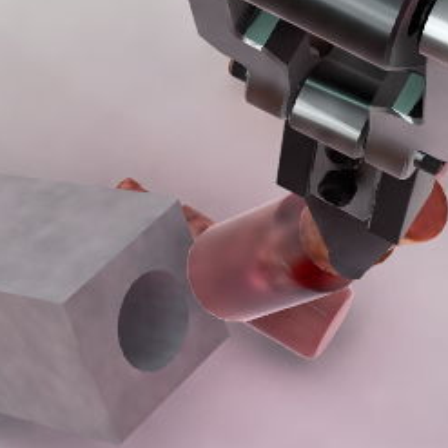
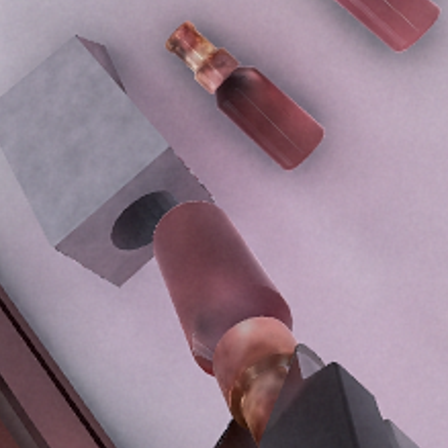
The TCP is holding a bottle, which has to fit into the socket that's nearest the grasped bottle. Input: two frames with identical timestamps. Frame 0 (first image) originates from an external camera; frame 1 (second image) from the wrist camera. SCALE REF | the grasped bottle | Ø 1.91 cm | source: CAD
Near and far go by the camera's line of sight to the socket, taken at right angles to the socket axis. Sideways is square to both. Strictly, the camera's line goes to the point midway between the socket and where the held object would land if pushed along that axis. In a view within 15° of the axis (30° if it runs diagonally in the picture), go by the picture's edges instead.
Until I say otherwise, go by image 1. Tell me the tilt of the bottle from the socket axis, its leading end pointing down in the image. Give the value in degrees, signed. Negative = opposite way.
+16
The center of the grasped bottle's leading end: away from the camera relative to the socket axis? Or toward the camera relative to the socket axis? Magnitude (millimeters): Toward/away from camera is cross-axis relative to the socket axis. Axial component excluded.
0 mm
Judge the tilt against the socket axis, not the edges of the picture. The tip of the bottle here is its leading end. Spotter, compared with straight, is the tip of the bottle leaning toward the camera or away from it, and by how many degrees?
Away from the camera, 21°
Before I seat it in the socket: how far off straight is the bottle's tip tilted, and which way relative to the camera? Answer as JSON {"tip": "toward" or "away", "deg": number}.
{"tip": "away", "deg": 21}
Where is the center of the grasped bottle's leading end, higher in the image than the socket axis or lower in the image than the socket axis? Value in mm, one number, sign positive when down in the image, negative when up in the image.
-11
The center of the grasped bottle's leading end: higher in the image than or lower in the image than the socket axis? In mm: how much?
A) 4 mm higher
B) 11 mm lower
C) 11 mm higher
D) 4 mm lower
C
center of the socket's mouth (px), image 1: (154, 320)
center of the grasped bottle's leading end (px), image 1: (226, 274)
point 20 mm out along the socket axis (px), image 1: (231, 336)
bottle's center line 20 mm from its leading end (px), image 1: (283, 252)
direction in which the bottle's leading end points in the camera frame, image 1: [-0.43, 0.26, 0.87]
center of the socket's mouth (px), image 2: (146, 221)
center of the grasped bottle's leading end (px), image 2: (190, 234)
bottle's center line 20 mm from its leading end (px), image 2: (219, 290)
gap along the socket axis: 16 mm
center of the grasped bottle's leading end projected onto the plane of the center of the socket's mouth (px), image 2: (155, 188)
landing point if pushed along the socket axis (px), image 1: (164, 264)
